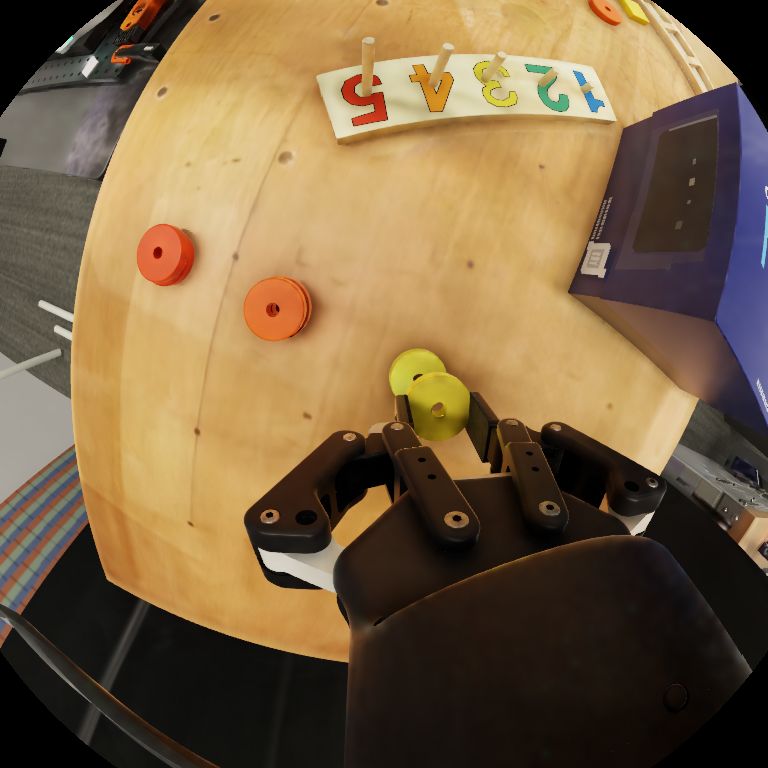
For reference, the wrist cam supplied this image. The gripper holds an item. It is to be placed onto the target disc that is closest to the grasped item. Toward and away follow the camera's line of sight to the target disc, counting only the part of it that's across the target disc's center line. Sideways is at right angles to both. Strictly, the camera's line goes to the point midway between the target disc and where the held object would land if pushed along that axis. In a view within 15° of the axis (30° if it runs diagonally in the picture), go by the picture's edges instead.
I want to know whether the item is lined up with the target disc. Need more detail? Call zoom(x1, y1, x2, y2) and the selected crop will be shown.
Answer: zoom(370, 340, 500, 470)
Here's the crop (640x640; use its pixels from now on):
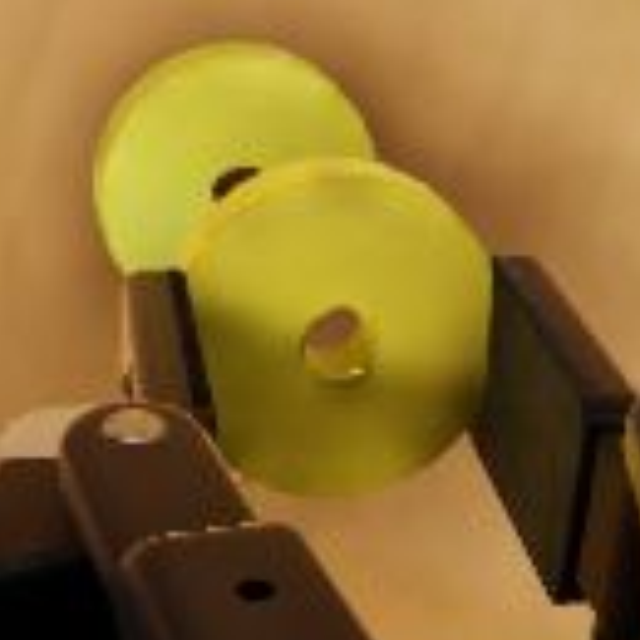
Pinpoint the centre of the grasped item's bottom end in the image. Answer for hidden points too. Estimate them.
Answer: [325, 317]
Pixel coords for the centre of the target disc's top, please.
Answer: [242, 196]
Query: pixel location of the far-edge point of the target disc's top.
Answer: [307, 310]
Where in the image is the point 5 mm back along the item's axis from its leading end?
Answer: [332, 330]
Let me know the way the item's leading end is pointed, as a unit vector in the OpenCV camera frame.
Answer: [-0.01, -0.24, 0.97]
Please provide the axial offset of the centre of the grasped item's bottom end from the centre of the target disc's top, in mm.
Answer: 26.4 mm
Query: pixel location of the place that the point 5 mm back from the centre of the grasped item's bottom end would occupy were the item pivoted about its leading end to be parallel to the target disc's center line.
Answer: [335, 334]
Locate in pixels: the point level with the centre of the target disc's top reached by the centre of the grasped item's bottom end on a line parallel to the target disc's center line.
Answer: [280, 239]
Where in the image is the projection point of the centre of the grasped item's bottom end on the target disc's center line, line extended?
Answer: [282, 269]
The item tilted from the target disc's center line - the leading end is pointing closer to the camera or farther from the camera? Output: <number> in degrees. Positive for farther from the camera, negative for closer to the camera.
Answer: +5
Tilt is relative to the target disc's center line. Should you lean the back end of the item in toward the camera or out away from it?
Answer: away
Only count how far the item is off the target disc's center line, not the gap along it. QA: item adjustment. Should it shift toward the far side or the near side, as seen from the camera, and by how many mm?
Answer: Near side, 7.5 mm
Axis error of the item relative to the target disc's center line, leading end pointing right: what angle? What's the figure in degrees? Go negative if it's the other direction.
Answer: 0
